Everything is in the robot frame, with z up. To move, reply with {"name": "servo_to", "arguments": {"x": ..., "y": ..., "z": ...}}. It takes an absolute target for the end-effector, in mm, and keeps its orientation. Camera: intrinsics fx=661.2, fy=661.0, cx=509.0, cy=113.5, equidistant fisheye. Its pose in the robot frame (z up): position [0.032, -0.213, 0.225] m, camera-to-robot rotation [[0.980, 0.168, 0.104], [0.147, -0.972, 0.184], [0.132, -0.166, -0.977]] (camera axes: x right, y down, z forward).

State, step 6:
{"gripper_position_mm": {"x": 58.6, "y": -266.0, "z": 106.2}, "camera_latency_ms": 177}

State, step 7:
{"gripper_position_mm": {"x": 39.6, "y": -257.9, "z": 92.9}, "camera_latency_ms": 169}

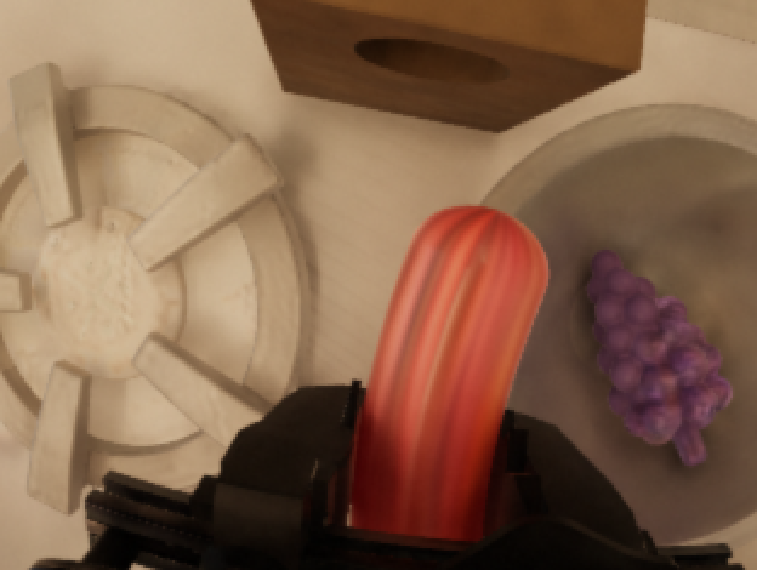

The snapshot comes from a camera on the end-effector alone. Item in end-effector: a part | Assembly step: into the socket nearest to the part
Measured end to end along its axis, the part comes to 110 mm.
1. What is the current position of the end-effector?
{"x": 39.6, "y": -257.9, "z": 92.9}
